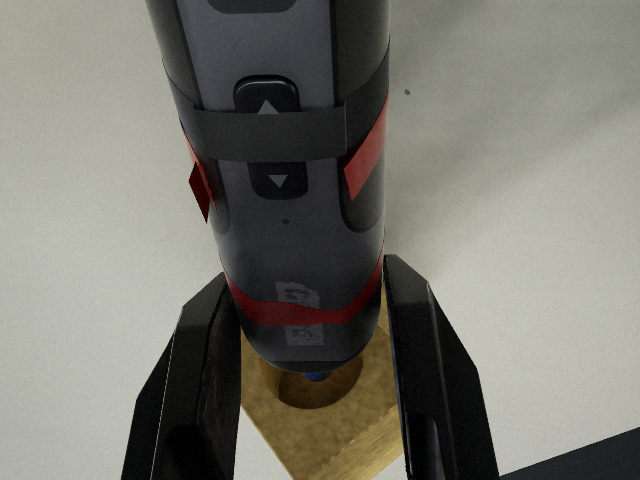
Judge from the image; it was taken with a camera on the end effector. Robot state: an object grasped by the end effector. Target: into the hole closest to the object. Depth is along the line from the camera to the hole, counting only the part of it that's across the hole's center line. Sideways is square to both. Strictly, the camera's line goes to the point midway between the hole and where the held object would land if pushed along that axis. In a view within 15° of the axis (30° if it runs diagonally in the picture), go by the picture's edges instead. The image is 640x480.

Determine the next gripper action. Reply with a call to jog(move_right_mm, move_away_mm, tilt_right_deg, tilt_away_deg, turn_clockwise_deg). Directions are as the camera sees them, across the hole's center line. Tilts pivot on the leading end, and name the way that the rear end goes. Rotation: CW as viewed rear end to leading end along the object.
jog(-0.6, 3.6, -8, -2, 0)
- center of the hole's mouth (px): (310, 357)
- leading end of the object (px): (316, 365)
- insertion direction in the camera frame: [0.16, 0.50, 0.85]
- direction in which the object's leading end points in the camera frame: [0.05, 0.58, 0.82]
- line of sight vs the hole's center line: 23°
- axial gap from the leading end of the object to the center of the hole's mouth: 1.7 mm
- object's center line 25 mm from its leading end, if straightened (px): (300, 331)
